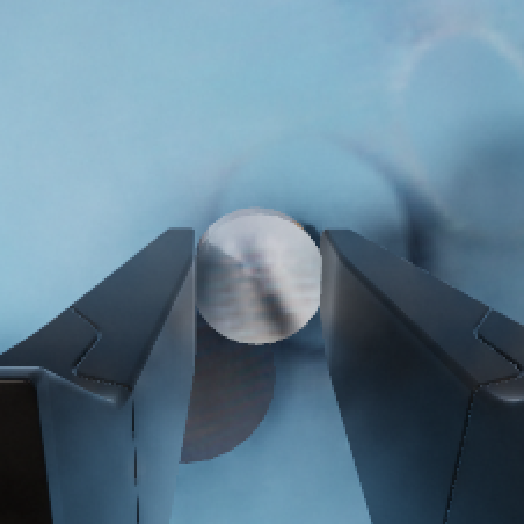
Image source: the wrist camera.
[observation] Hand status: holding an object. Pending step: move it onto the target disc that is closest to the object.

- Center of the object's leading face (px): [255, 270]
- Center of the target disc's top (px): [184, 377]
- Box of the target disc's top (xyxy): [92, 289, 275, 462]
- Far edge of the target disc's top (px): [196, 462]
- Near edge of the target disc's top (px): [171, 288]
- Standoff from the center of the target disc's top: 2.1 mm
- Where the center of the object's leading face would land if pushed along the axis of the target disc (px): [254, 267]
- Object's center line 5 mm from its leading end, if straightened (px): [258, 277]

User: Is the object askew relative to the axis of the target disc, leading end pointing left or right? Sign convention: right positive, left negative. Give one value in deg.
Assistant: 1.0

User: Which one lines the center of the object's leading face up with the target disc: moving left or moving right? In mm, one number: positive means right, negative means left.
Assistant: -13.5

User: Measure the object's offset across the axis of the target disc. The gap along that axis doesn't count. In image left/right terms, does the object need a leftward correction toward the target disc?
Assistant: Yes

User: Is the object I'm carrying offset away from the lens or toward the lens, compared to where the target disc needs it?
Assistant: It's offset toward the lens.

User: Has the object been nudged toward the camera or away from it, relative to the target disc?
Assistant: Toward it
